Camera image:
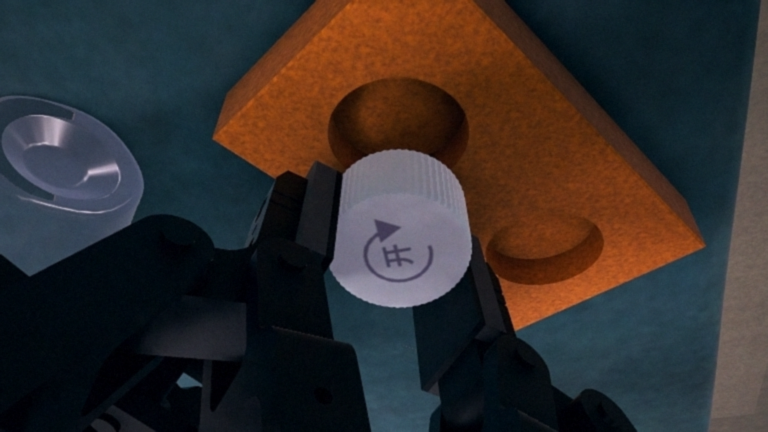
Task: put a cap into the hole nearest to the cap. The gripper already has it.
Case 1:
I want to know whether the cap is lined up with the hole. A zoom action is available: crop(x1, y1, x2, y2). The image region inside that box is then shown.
crop(230, 0, 550, 320)
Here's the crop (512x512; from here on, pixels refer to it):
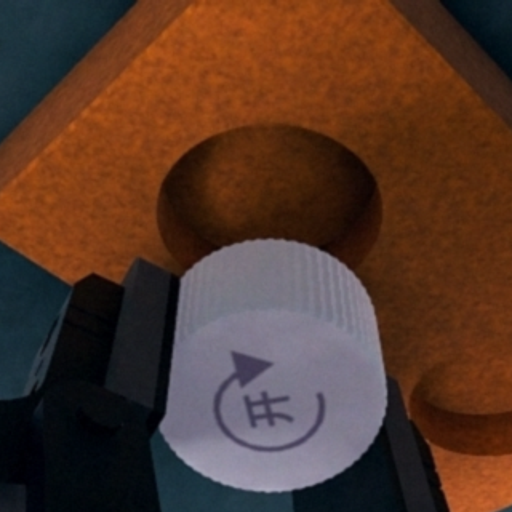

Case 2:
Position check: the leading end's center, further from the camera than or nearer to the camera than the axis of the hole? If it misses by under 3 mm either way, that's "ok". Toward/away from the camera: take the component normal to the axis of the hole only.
Further

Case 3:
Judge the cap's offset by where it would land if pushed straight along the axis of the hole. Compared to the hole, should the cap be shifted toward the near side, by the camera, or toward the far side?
Toward the near side, 4 mm.

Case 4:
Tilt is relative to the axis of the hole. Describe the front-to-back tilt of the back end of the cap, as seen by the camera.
Leaning toward the camera

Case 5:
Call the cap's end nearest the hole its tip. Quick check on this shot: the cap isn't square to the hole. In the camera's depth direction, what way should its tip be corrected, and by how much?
Toward the camera, 14°

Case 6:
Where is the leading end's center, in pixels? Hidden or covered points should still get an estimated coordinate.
(269, 332)

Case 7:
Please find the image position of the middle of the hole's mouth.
(269, 219)

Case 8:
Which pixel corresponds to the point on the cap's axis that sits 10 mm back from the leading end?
(269, 371)

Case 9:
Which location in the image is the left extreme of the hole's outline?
(156, 219)

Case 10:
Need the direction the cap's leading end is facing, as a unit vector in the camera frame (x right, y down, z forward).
[0.02, -0.55, 0.83]

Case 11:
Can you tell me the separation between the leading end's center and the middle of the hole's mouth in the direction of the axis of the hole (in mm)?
21

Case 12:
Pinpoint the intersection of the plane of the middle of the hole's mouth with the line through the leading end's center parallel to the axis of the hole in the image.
(269, 238)

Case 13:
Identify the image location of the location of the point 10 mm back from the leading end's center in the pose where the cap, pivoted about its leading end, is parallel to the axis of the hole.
(268, 384)
